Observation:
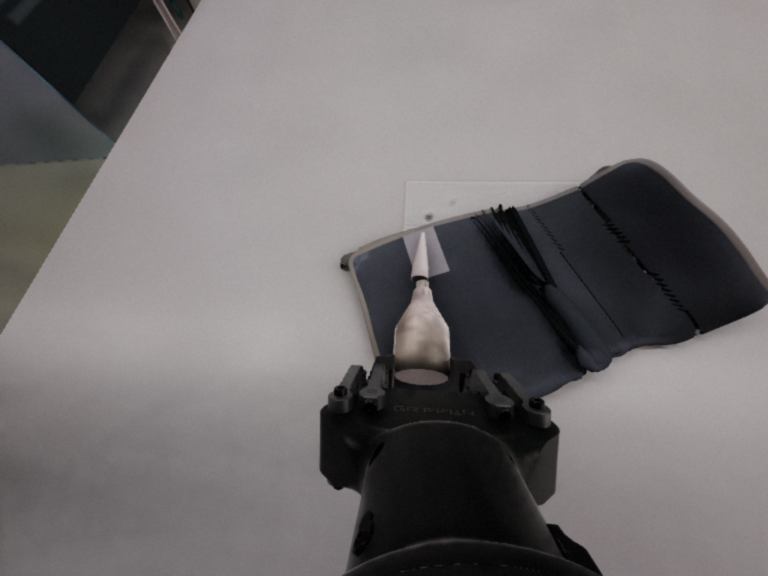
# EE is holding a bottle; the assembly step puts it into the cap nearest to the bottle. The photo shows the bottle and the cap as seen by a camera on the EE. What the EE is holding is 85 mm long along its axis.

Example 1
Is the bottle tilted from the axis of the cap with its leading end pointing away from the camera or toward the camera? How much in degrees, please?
away, 8°

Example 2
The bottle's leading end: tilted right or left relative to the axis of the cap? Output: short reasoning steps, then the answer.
Leading end at (422, 283)
50 mm back along its center line: (421, 334)
If it were straight, that would be at (418, 336)
The difference has a component of 2.7 px right
At about 1.23 px/mm, that's 2.7 / 1.23 = 2.2 mm
Its tail end leans asin(2.2 / 50) = 3° that way, so its leading end points left
=> left

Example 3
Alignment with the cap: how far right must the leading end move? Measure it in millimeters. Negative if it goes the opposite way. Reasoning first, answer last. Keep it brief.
Leading end at (422, 283), cap at (419, 279)
Gap along the axis ≈ 2.6 mm
Pushed straight in, it lands at (422, 280)
Its miss has a component of 3.4 px right
Scale that way ≈ 1.11 px/mm
Offset = 3.4 / 1.11 = 3.1 mm
=> -3.1

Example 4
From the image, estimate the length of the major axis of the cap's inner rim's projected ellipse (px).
15 px

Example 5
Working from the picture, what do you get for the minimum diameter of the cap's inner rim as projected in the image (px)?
7 px

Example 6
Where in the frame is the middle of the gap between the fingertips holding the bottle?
(420, 356)

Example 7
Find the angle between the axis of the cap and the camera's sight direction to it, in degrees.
62°

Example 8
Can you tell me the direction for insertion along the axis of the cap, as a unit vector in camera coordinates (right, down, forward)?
[0.12, -0.90, 0.43]

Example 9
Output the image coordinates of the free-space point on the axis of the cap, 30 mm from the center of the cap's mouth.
(417, 310)

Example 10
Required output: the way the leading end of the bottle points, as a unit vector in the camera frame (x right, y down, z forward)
[0.09, -0.83, 0.55]

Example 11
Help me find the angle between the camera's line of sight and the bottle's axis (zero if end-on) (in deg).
55°

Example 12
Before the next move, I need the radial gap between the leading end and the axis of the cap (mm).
4.0 mm

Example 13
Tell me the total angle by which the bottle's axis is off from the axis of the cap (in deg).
9°
